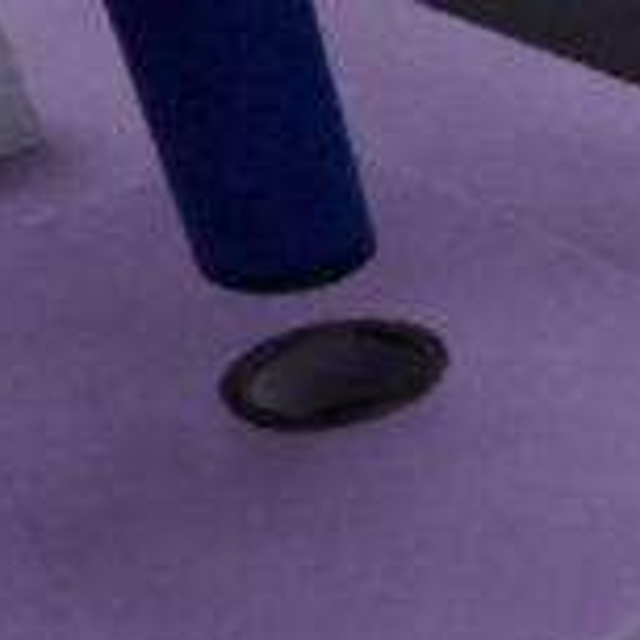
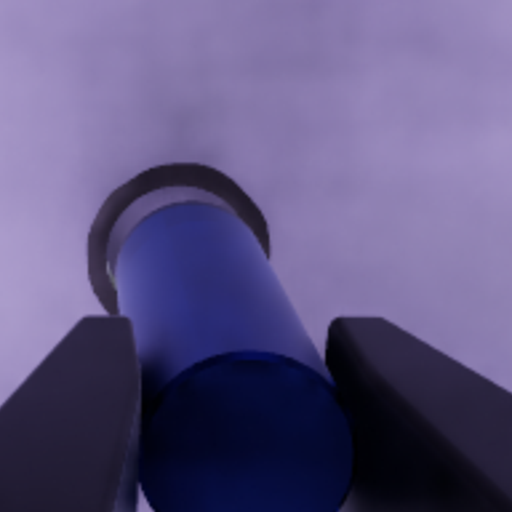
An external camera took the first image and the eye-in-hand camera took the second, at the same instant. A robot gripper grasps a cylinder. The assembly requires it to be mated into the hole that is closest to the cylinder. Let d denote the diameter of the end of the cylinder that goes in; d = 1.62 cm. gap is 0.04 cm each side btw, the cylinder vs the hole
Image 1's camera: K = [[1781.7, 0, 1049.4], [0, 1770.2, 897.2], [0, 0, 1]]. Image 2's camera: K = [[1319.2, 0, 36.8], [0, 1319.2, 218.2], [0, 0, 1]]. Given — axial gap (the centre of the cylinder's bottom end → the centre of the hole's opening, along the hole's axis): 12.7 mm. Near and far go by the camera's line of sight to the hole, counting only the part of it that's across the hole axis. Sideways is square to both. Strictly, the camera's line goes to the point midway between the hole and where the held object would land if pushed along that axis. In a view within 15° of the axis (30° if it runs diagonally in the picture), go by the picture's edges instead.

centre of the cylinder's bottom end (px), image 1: (289, 256)
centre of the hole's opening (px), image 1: (335, 371)
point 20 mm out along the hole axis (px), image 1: (271, 172)
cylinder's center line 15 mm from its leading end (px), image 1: (238, 93)
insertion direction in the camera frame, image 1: [0.01, 0.70, 0.71]
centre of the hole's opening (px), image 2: (178, 256)
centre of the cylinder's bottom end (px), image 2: (189, 272)
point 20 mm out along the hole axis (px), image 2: (195, 305)
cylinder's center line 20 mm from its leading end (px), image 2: (206, 328)
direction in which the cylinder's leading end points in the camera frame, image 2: [0.03, -0.23, 0.97]
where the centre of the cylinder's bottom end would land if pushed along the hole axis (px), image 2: (179, 243)
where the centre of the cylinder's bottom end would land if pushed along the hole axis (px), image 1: (329, 379)

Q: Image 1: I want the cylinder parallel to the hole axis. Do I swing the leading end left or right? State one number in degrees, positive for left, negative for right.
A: -0.9

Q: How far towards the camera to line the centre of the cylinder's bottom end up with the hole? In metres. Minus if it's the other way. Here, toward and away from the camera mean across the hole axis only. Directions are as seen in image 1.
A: -0.0014
